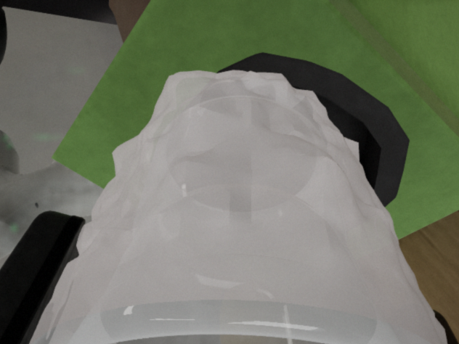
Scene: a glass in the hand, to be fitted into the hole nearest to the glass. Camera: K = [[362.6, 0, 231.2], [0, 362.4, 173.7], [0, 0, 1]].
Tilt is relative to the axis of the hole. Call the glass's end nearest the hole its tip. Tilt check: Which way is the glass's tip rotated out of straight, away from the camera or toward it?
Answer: The tip is rotated 1.8° toward the camera.

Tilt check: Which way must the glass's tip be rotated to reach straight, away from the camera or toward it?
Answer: The tip must be rotated 1.8° away from the camera.

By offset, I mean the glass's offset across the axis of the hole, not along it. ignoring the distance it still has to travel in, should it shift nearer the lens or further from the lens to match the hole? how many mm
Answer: further from the lens, 12.6 mm

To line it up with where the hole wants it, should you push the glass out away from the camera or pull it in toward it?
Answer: Push out

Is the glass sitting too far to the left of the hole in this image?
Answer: Yes

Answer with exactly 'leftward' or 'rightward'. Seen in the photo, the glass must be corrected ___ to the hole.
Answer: rightward

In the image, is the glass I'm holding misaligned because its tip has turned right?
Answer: No
